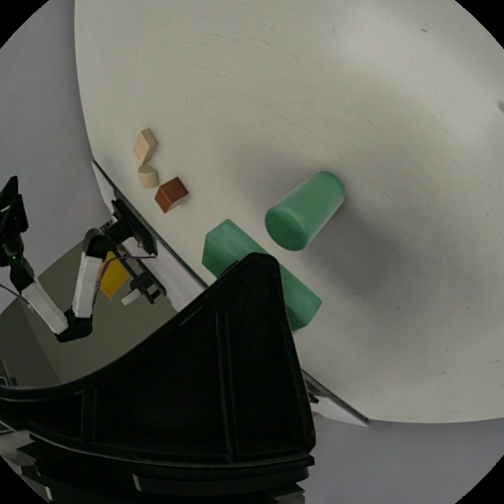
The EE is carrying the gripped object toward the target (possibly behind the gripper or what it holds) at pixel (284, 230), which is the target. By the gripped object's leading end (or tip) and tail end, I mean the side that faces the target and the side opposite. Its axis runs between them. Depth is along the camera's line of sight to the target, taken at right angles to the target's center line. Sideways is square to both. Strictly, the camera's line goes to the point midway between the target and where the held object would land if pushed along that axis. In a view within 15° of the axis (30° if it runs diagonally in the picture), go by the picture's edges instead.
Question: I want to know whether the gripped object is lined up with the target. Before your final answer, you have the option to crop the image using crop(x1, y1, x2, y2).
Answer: crop(170, 170, 350, 350)
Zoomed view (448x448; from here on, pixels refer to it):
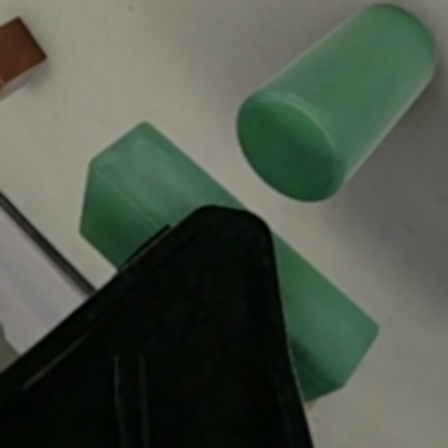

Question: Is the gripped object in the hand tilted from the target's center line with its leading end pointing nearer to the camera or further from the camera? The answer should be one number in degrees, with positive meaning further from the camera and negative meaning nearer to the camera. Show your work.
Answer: If it were straight, the gripped object would be seen about 59° from end-on
It's seen about 59° from end-on
Its tail end leans 59 - 59 = 0°
So: 0

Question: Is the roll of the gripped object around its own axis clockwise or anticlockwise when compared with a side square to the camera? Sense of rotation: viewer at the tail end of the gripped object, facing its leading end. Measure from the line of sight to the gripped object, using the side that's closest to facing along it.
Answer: anticlockwise

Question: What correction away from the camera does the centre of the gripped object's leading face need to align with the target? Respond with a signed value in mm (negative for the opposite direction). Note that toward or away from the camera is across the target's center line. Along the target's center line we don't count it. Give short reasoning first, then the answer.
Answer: Leading end at (239, 251), target at (285, 151)
Gap along the axis ≈ 25.8 mm
Pushed straight on, it lands at (304, 182)
Its miss has a component of 7.9 px further from the camera
Scale that way ≈ 2.83 px/mm
Offset = 7.9 / 2.83 = 2.8 mm
So: -2.8

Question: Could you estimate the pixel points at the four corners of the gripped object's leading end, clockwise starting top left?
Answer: (146, 114), (386, 325), (316, 364), (124, 191)

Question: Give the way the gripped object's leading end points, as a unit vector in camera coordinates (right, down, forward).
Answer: [0.62, -0.58, 0.53]

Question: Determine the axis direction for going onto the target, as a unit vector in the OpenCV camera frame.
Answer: [0.62, -0.58, 0.53]

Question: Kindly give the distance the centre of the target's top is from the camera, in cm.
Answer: 12.8 cm

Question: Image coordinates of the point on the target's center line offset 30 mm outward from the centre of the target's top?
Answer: (203, 230)

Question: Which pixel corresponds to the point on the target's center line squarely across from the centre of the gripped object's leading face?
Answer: (216, 218)
